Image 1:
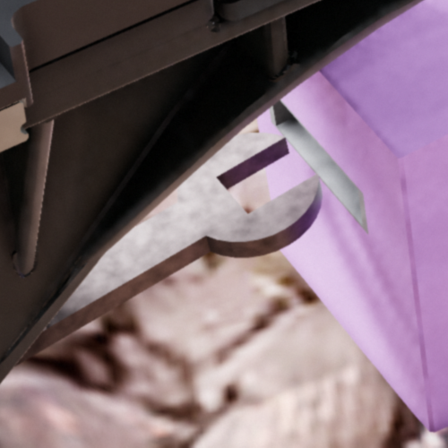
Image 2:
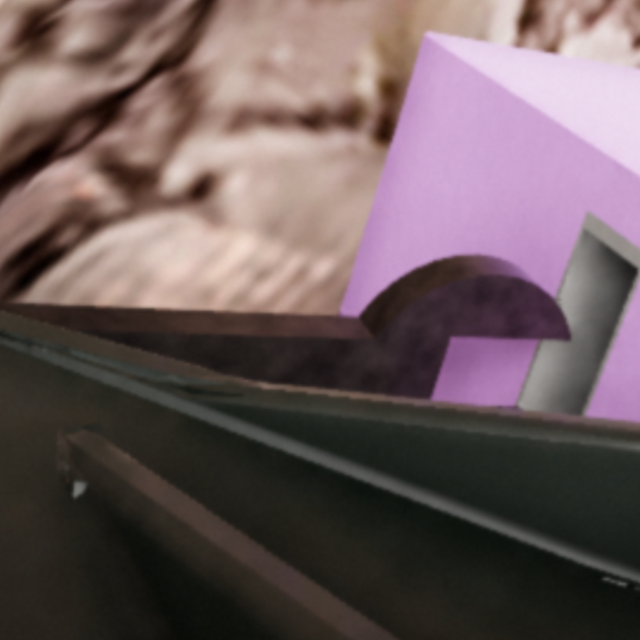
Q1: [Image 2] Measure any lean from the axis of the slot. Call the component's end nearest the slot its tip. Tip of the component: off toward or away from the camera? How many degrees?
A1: Toward, 4°
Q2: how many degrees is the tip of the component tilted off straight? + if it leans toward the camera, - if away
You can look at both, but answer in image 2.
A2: +4°
